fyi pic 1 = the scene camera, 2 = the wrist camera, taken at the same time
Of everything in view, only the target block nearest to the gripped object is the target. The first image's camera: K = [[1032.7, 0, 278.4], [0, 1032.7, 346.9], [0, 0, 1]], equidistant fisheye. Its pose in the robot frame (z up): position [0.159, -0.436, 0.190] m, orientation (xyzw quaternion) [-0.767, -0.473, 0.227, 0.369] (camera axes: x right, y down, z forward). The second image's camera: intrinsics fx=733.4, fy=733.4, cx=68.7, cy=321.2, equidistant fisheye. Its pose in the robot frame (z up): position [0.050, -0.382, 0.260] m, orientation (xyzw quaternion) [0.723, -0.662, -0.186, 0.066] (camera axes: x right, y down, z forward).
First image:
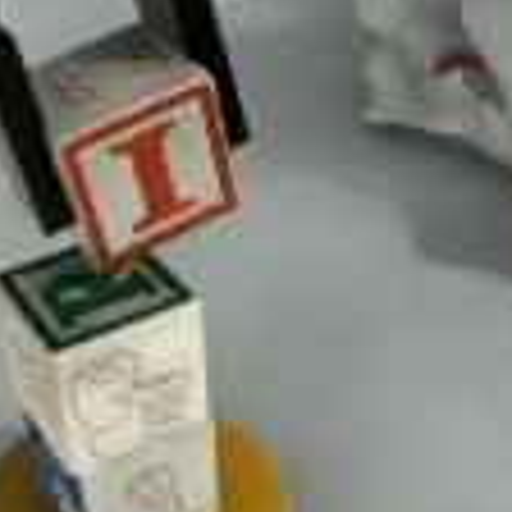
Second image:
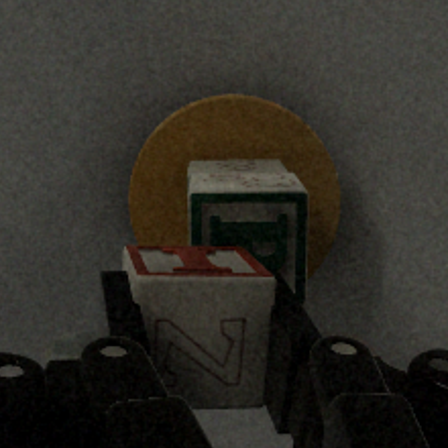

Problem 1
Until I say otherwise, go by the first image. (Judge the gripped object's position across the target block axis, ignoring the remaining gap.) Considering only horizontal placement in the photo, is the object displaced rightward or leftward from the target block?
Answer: It's displaced rightward.

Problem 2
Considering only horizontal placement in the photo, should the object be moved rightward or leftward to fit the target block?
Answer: It should be moved leftward.

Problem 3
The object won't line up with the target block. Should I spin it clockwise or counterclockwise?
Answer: Spin it 4° counterclockwise.

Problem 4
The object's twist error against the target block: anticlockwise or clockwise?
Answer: The twist error is clockwise.

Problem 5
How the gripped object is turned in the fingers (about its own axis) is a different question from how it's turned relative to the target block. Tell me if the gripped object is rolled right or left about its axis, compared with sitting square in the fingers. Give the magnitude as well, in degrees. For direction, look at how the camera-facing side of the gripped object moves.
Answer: 0°

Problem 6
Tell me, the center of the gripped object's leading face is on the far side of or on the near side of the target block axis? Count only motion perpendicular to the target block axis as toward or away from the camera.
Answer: Far side

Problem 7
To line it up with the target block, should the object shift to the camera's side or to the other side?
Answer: the camera's side

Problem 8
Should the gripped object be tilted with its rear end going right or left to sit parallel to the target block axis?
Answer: Right

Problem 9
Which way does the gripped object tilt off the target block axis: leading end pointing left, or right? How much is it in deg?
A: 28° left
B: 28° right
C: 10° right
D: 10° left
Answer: C

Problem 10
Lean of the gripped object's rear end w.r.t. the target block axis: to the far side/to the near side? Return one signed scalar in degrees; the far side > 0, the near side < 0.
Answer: -6

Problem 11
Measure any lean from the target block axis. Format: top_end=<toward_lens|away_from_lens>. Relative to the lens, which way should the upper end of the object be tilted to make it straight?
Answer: top_end=away_from_lens
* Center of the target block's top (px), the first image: [92, 285]
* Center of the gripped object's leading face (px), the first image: [140, 204]
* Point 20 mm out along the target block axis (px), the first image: [80, 191]
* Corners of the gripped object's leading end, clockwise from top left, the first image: [46, 200], [174, 140], [243, 208], [101, 278]
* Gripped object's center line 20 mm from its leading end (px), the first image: [115, 121]
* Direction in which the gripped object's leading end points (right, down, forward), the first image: [0.15, 0.69, 0.71]
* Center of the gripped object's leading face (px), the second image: [181, 304]
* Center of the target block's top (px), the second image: [249, 249]
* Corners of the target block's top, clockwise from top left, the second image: [187, 190], [309, 189], [307, 307], [190, 307]
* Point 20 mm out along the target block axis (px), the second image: [253, 272]
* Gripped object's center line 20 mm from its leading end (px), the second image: [195, 330]
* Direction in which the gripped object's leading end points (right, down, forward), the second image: [-0.01, -0.31, 0.95]
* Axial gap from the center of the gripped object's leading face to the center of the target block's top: 5.4 mm
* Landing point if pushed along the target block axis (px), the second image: [182, 297]
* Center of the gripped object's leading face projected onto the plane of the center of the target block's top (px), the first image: [142, 227]
